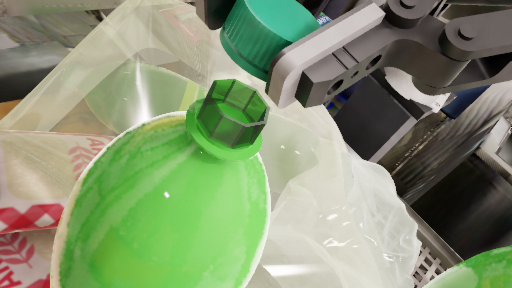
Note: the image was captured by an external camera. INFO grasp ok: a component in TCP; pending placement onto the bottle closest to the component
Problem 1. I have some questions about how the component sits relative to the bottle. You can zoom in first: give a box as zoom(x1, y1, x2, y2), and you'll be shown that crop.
zoom(150, 0, 320, 170)
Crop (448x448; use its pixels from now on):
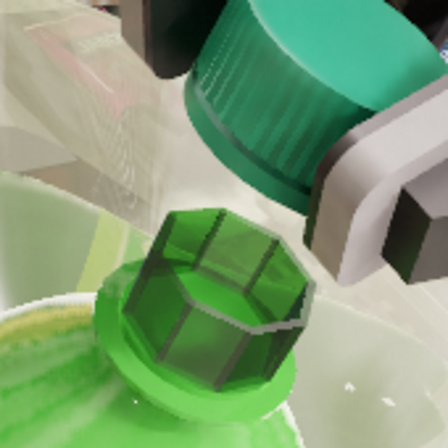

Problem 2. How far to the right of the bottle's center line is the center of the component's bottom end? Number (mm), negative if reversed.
-1.8

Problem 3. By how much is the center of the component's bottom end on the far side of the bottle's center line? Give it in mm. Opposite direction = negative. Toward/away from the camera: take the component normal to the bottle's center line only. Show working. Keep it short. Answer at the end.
Lower end at (294, 140), bottle at (237, 267)
Gap along the axis ≈ 23.9 mm
Pushed straight on, it lands at (221, 269)
Its miss has a component of 9.9 px nearer to the camera
Scale that way ≈ 4.21 px/mm
Offset = 9.9 / 4.21 = 2.4 mm
Final answer: -2.4

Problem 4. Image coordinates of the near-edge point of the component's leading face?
(262, 195)

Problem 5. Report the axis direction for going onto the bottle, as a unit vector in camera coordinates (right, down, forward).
[-0.43, 0.63, 0.65]

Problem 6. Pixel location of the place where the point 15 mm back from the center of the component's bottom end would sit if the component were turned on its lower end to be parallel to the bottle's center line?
(349, 43)
